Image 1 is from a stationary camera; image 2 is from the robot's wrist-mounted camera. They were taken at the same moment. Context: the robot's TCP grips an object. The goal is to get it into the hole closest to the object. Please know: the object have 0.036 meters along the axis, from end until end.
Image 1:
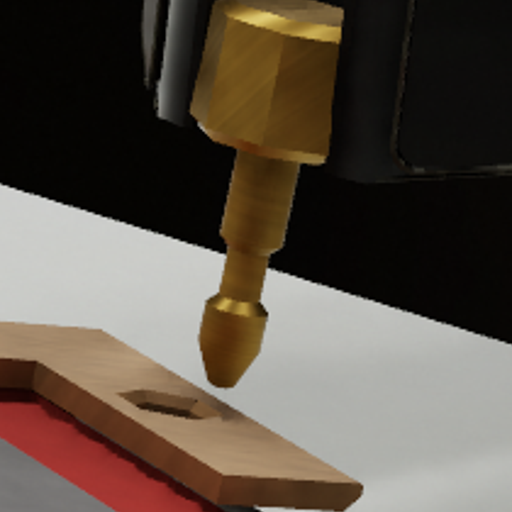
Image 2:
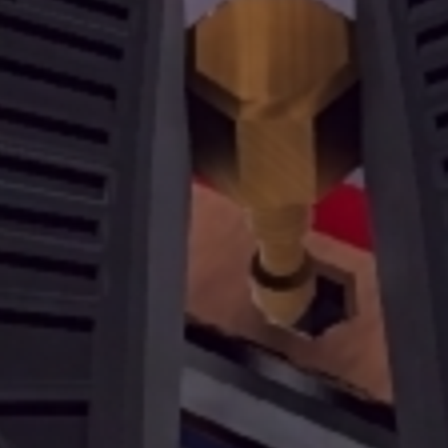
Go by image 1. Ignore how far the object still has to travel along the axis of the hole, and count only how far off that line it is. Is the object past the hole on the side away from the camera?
Yes

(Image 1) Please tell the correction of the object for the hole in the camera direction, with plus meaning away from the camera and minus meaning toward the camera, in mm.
-2 mm

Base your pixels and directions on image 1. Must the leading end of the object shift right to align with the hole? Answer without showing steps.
no

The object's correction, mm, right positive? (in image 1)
-4 mm

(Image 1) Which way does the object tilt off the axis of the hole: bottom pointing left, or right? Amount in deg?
0.4 degrees left

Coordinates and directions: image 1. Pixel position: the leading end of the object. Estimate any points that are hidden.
[220, 386]

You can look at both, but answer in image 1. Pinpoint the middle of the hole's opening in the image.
[169, 404]

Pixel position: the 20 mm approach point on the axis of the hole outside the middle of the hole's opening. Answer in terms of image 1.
[211, 198]

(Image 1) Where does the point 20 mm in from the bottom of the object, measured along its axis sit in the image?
[263, 180]

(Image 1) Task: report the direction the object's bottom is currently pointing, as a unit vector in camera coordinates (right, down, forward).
[-0.21, 0.95, 0.22]

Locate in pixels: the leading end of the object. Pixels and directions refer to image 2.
[284, 317]

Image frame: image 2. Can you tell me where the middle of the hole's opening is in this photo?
[311, 296]

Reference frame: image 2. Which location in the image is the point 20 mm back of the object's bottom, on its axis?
[277, 176]

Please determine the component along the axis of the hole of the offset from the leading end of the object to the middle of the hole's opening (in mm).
2

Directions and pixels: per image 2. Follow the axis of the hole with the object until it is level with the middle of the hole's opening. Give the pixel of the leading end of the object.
[285, 331]

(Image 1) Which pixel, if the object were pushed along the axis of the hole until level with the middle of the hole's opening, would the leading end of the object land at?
[215, 408]
